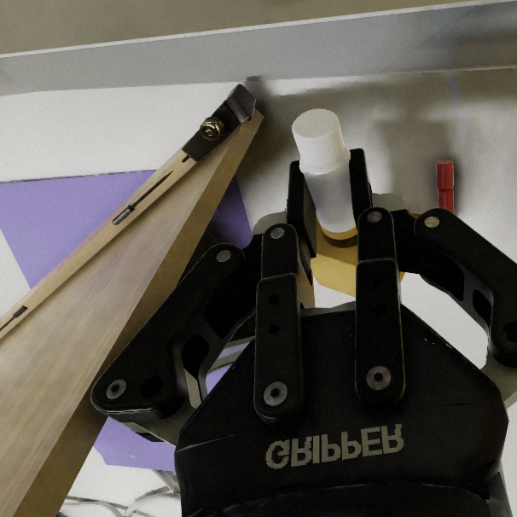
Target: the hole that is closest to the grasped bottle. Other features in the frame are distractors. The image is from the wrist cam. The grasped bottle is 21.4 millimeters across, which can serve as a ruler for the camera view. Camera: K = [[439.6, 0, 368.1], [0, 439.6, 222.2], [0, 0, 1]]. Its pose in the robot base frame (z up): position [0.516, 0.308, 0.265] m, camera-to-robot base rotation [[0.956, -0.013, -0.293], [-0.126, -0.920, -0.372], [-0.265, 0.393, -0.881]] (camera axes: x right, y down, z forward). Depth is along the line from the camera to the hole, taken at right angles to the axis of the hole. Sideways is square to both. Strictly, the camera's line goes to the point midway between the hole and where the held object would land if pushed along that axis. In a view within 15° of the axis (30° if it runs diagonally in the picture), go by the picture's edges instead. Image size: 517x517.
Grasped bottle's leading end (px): [343, 223]
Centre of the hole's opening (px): [348, 224]
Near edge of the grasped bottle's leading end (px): [351, 238]
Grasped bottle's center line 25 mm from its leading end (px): [333, 189]
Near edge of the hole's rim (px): [358, 244]
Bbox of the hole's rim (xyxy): [321, 201, 375, 248]
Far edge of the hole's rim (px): [338, 205]
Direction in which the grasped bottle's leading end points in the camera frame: [0.12, 0.58, 0.80]
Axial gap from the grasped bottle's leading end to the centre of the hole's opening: 1.7 mm
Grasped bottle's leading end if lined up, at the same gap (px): [347, 222]
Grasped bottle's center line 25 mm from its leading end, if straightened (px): [326, 191]
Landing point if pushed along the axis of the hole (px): [344, 225]
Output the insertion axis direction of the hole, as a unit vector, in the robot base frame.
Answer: [0.00, -0.83, -0.55]
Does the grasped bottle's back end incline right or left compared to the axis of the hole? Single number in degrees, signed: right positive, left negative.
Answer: 7
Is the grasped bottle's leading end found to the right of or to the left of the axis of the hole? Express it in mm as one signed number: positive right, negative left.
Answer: -1.7
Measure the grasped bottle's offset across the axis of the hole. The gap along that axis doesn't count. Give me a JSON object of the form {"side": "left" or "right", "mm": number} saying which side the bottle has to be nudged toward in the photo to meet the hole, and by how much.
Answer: {"side": "right", "mm": 1.7}
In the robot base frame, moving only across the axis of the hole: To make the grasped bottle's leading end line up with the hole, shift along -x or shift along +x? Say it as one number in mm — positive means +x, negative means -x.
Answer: 1.7
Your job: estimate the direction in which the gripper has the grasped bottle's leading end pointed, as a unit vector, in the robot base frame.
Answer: [-0.13, -0.85, -0.51]
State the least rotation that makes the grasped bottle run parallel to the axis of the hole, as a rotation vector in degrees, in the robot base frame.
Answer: [2, -4, 6]
